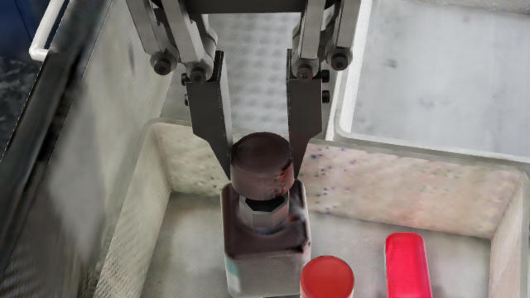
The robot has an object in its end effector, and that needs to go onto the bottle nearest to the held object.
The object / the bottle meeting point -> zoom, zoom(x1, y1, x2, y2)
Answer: zoom(210, 130, 330, 250)
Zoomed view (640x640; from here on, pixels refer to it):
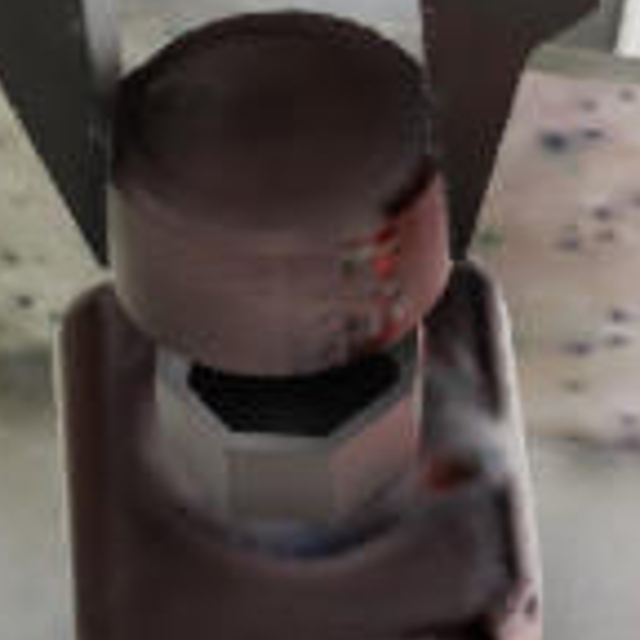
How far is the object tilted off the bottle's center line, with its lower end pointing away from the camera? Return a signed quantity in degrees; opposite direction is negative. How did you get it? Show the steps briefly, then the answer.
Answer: Lower end at [281, 256]
10 mm back along its center line: [274, 166]
If it were straight, that would be at [276, 190]
The difference has a component of 25.6 px farther from the camera
At about 10.77 px/mm, that's 25.6 / 10.77 = 2.4 mm
Its upper end leans asin(2.4 / 10) = 14° that way, so its lower end points closer to the camera
So: -14
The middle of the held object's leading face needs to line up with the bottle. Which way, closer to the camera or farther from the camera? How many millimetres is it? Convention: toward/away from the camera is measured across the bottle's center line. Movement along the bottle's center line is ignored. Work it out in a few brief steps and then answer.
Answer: Lower end at [281, 256], bottle at [289, 337]
Gap along the axis ≈ 9.0 mm
Pushed straight on, it lands at [286, 314]
Its miss has a component of 23.4 px farther from the camera
Scale that way ≈ 10.57 px/mm
Offset = 23.4 / 10.57 = 2.2 mm
So: 2.2 mm closer
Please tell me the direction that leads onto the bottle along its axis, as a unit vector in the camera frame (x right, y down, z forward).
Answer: [0.04, 0.55, 0.83]
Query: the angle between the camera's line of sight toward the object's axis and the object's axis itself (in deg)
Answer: 45
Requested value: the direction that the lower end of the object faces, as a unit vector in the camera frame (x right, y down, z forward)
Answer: [0.05, 0.73, 0.68]
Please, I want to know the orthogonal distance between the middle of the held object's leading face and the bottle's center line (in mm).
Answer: 2.2
